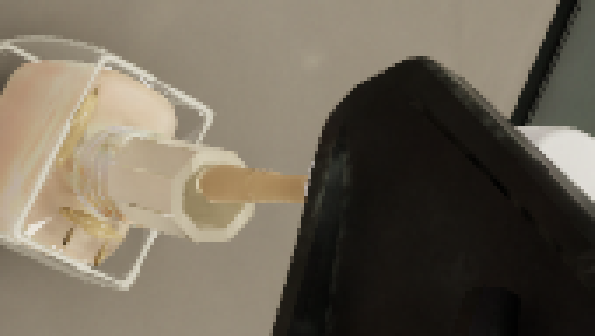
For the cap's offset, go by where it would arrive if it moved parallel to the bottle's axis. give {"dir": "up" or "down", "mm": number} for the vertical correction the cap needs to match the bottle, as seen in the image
{"dir": "down", "mm": 1.3}
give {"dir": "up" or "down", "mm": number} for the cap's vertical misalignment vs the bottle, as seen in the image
{"dir": "up", "mm": 1.3}
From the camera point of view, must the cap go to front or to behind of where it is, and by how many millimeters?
To behind, 3.0 mm
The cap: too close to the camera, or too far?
Too close
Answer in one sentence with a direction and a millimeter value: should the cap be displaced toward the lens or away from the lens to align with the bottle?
It should be displaced 3.0 mm away from the lens.
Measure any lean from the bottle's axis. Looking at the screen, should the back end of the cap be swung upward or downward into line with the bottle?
downward
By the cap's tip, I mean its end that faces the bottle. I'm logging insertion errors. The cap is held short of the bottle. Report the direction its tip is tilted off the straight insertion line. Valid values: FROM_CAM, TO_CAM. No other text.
TO_CAM
